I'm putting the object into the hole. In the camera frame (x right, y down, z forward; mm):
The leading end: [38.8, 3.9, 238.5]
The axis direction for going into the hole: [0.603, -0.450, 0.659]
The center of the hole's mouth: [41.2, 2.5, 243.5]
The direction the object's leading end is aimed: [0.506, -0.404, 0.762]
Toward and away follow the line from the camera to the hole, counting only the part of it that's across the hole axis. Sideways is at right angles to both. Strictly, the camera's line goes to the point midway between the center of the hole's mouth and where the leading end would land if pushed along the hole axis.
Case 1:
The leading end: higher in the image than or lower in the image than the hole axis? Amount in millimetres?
0 mm
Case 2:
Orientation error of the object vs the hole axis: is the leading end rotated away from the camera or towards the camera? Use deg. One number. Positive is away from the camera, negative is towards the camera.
8
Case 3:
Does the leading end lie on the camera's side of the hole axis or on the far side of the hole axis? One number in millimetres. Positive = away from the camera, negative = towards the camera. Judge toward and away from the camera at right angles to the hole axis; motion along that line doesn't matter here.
-2
